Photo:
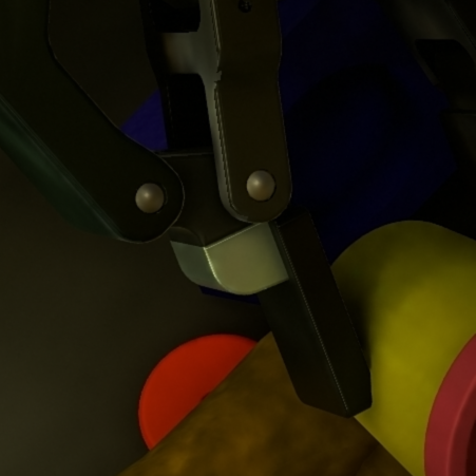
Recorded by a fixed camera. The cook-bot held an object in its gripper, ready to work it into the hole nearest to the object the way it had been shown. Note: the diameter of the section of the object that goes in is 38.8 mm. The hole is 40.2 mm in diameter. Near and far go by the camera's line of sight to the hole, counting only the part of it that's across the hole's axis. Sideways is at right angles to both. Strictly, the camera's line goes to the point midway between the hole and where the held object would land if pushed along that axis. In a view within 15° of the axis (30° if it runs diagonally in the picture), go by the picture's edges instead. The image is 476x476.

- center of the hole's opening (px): (344, 152)
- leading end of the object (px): (393, 314)
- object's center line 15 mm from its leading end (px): (437, 343)
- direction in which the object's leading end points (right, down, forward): [-0.42, -0.31, 0.85]
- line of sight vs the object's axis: 38°
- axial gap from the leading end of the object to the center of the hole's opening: 55.6 mm
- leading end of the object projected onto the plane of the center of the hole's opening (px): (236, 181)
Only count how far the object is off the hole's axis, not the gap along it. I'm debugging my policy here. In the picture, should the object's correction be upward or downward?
Upward
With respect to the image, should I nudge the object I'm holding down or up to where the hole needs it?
up
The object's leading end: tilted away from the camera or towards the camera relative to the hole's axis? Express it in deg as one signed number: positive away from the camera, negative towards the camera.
10
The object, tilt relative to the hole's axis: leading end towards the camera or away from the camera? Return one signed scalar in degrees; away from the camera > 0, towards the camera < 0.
10
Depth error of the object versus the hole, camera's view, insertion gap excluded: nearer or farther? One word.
nearer
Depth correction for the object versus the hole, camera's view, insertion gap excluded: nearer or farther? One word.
farther
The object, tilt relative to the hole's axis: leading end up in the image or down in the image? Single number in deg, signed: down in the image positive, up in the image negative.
4
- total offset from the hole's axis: 26.2 mm
